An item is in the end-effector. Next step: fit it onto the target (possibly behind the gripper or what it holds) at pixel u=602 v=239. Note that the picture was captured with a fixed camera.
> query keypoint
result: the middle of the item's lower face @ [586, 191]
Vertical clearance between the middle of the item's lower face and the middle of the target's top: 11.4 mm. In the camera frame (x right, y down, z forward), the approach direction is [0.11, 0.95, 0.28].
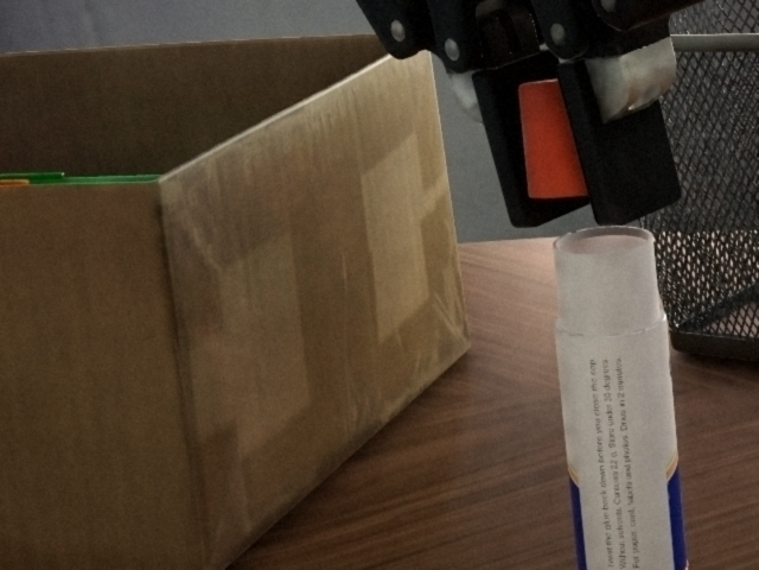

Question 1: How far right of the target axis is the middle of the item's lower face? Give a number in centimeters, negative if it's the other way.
-0.3
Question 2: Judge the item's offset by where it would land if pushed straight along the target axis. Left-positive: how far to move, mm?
-3 mm
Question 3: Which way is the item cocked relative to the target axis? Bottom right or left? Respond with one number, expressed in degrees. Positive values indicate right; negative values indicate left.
1
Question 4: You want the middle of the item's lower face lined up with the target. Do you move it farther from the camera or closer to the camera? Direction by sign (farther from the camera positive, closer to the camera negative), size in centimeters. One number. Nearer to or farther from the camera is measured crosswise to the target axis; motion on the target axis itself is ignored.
-0.1
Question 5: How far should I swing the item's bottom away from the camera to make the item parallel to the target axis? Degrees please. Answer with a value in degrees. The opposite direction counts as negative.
11
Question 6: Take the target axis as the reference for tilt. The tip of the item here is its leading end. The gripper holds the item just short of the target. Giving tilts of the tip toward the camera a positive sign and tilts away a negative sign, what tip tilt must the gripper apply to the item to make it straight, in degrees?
-11°
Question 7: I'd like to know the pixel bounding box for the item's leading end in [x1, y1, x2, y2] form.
[528, 184, 645, 198]
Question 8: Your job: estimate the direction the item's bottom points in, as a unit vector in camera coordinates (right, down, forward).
[0.11, 0.99, 0.10]
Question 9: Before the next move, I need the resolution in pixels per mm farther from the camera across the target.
1.2
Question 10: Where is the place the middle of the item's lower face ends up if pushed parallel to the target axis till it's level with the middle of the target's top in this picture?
[591, 239]
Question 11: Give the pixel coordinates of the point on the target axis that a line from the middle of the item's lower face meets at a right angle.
[598, 191]
